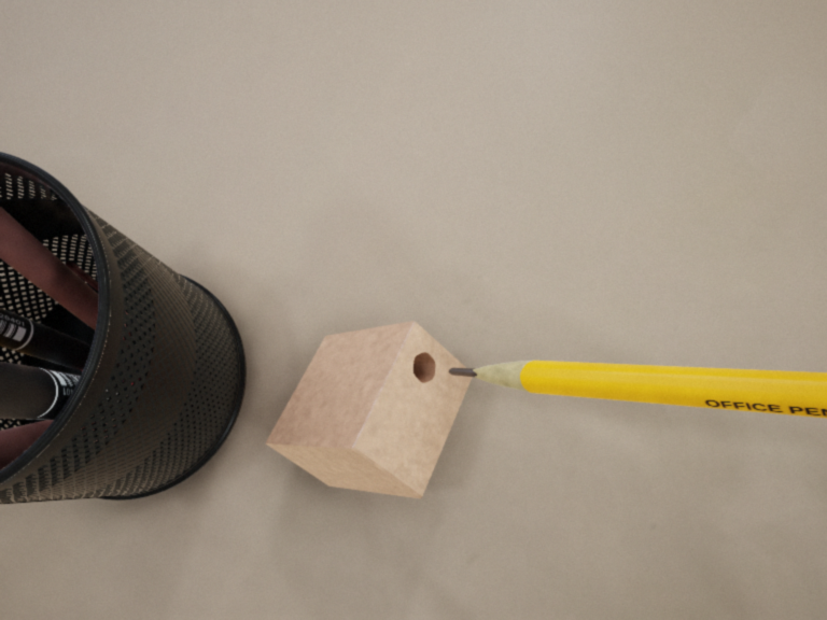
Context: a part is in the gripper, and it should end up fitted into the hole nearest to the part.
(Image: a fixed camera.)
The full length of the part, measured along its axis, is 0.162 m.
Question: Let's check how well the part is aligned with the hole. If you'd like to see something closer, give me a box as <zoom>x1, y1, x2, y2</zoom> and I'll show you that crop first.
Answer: <zoom>410, 310, 560, 460</zoom>
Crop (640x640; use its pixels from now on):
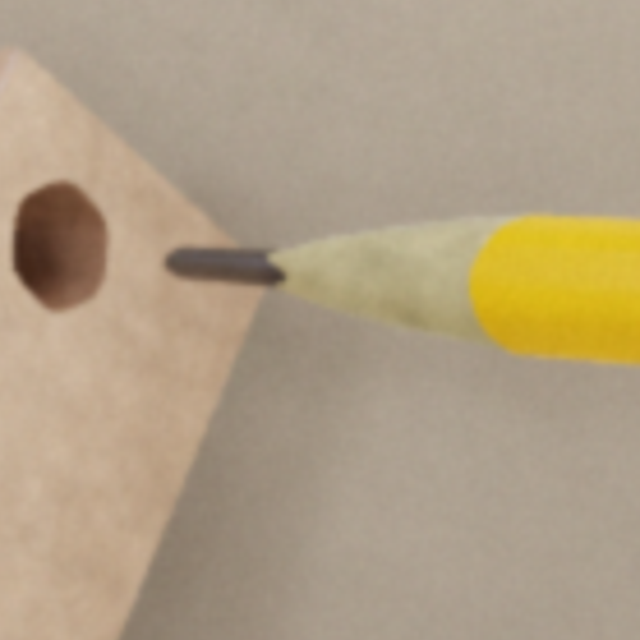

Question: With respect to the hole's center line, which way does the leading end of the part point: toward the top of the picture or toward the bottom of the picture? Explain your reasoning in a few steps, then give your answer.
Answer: Leading end at (168, 261)
20 mm back along its center line: (430, 278)
If it were straight, that would be at (421, 242)
The difference has a component of 36.6 px toward the bottom of the picture
At about 18.39 px/mm, that's 36.6 / 18.39 = 2.0 mm
Its back end leans asin(2.0 / 20) = 6° that way, so its leading end points toward the top of the picture
=> up

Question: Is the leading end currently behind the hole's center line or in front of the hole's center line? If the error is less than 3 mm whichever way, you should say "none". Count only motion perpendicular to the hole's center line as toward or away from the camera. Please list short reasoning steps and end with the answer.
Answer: Leading end at (168, 261), hole at (61, 246)
Gap along the axis ≈ 8.5 mm
Pushed straight in, it lands at (73, 269)
Its miss has a component of 10.3 px away from the viewer
Scale that way ≈ 12.01 px/mm
Offset = 10.3 / 12.01 = 0.9 mm
=> none

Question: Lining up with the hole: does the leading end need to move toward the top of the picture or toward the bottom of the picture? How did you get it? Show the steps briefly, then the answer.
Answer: Leading end at (168, 261), hole at (61, 246)
Gap along the axis ≈ 8.5 mm
Pushed straight in, it lands at (73, 269)
Its miss has a component of 24.0 px toward the bottom of the picture
Scale that way ≈ 16.17 px/mm
Offset = 24.0 / 16.17 = 1.5 mm
=> up

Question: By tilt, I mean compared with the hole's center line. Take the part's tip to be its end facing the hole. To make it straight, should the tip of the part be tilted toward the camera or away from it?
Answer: The tip should be tilted 2° away from the camera.
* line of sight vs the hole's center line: 42°
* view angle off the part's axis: 46°
